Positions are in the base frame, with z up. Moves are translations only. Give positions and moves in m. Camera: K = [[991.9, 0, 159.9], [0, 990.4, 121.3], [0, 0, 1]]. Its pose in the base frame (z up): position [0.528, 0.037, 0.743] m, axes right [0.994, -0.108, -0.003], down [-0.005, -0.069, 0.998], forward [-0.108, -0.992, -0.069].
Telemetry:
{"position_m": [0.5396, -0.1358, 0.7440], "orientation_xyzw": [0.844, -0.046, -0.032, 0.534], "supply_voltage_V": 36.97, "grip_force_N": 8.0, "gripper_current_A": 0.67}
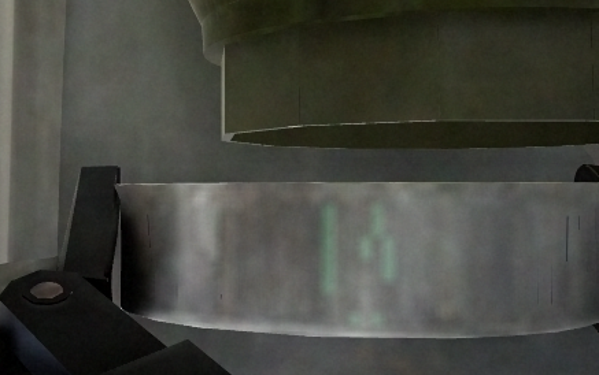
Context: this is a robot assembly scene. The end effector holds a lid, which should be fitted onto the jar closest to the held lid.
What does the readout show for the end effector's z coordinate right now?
0.7440 m

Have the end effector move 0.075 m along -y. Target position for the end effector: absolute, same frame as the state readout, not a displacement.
[0.5396, -0.2108, 0.7440]
